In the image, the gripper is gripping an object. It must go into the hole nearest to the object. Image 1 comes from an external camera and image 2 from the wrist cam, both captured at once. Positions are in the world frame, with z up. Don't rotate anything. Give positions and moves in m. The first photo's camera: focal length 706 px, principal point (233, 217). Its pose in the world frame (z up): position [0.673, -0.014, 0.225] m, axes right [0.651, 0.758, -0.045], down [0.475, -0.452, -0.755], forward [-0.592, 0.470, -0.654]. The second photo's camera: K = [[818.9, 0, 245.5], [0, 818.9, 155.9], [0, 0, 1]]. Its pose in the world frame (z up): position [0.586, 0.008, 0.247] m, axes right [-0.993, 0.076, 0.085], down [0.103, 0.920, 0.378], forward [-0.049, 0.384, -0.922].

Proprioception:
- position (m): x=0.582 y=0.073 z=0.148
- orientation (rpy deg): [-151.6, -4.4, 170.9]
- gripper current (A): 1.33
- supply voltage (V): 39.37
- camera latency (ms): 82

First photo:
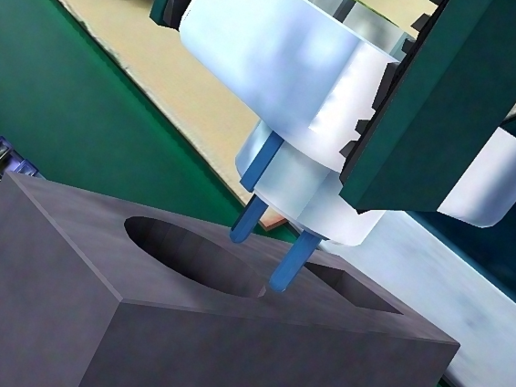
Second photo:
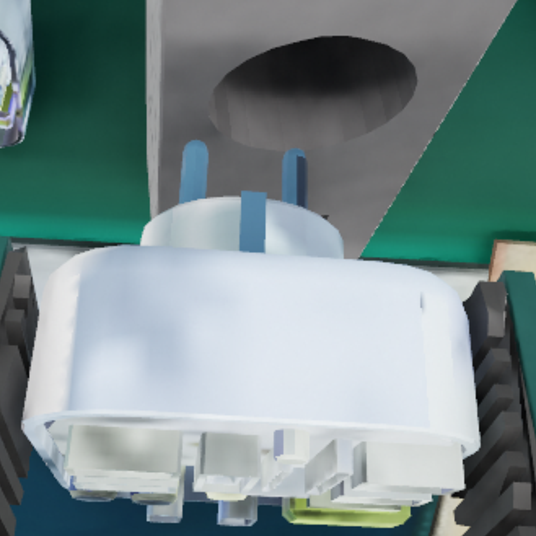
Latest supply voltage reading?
39.37 V
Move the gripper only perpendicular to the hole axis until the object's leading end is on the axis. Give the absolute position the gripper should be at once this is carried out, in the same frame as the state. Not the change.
x=0.569 y=0.069 z=0.151
